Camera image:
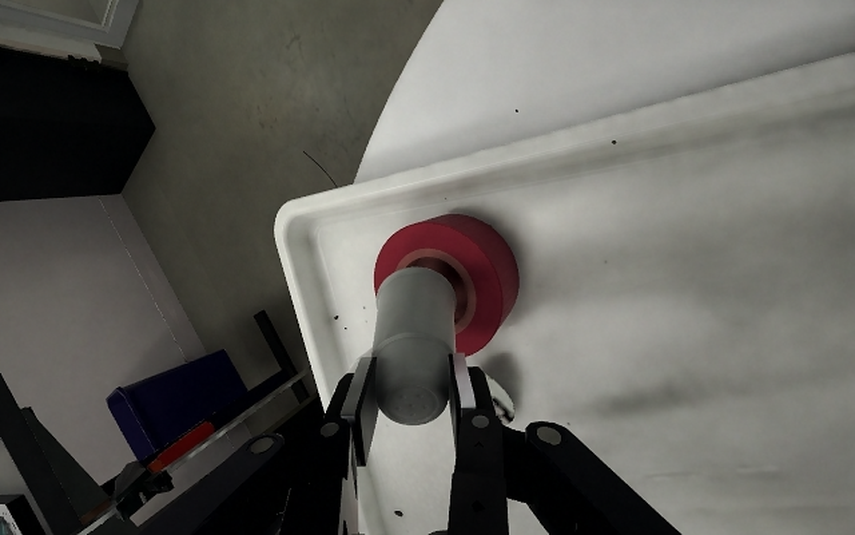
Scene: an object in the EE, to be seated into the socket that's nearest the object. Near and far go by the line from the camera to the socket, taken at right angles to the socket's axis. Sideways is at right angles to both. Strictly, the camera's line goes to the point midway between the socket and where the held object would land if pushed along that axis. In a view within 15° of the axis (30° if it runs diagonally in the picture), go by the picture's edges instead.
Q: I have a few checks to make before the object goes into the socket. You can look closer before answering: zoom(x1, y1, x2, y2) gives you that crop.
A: zoom(240, 180, 540, 480)
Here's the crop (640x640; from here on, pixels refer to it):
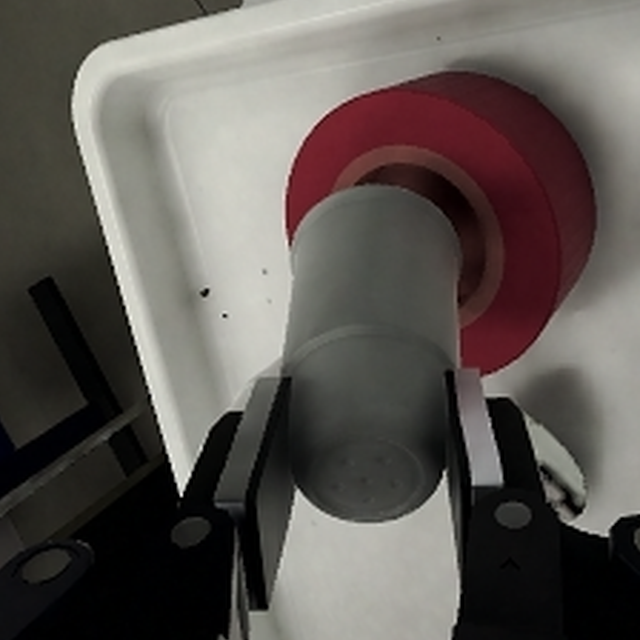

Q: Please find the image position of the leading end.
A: (376, 258)

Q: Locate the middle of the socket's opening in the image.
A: (409, 242)

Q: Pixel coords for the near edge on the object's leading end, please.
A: (436, 204)

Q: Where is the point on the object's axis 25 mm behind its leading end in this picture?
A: (373, 315)

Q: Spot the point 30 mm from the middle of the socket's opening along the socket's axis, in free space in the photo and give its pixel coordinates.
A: (354, 281)

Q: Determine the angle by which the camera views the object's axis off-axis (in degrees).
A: 32.4

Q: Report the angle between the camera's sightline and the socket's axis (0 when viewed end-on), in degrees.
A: 33.9

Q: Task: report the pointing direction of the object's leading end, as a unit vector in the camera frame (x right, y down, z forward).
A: [-0.01, -0.45, 0.89]

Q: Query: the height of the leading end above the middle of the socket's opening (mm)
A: 15.7

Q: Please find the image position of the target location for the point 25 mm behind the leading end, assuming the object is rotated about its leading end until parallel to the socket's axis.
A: (324, 294)

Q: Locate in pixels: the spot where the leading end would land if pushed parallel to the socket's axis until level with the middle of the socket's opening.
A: (403, 239)

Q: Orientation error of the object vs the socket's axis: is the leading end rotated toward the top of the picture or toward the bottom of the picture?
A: up

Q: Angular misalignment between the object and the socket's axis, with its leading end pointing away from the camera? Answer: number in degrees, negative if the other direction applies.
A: 15.7

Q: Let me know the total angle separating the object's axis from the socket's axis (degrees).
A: 29.6
